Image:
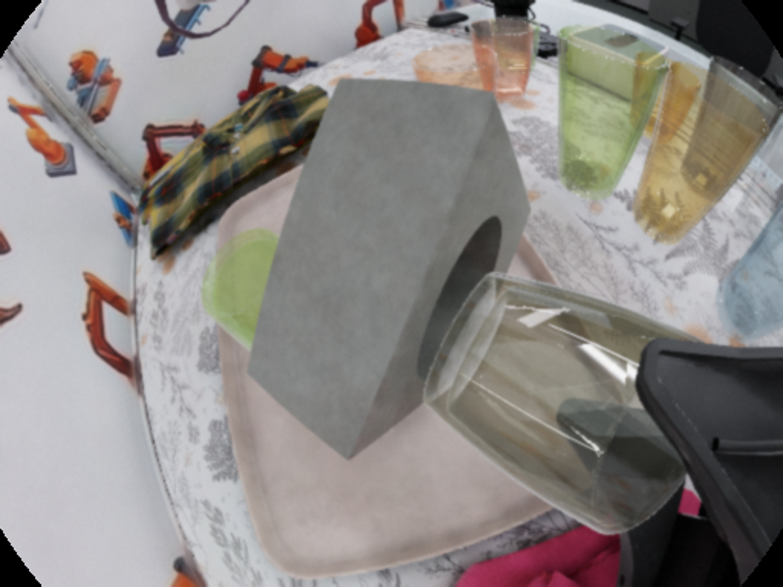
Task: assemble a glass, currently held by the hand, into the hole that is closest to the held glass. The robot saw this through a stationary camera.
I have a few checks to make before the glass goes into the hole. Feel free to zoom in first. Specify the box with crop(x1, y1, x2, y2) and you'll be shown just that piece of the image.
crop(310, 130, 720, 540)
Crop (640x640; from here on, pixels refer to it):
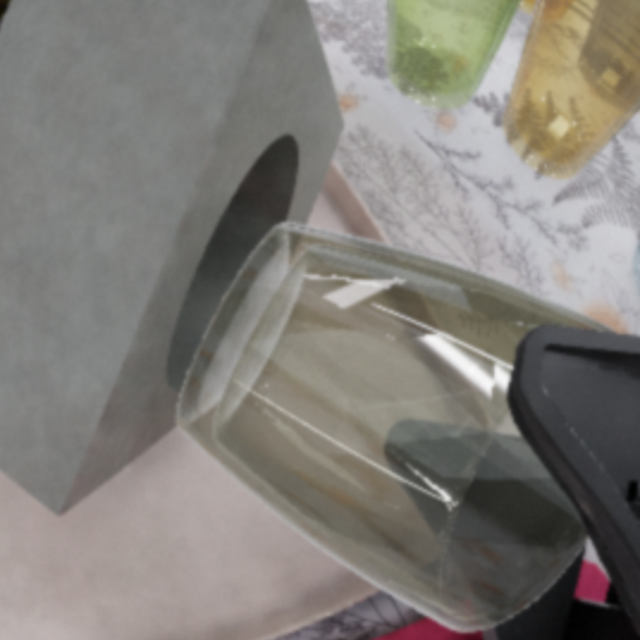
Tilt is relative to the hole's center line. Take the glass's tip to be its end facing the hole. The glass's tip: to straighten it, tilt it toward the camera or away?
Toward, by 2°.
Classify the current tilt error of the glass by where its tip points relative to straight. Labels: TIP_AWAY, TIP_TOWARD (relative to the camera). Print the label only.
TIP_AWAY
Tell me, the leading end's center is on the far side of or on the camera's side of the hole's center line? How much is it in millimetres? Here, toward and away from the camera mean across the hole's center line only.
Unclear from this view: somewhere between 15.0 mm to the camera's side and 4.0 mm to the camera's side. I'd look again from closer, or from another side.
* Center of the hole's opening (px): (242, 268)
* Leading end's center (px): (238, 328)
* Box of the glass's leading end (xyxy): [173, 219, 289, 429]
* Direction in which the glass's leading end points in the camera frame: [-0.80, -0.40, 0.45]
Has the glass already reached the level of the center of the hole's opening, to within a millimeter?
No
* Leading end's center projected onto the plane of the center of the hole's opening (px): (211, 314)
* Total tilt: 2 degrees
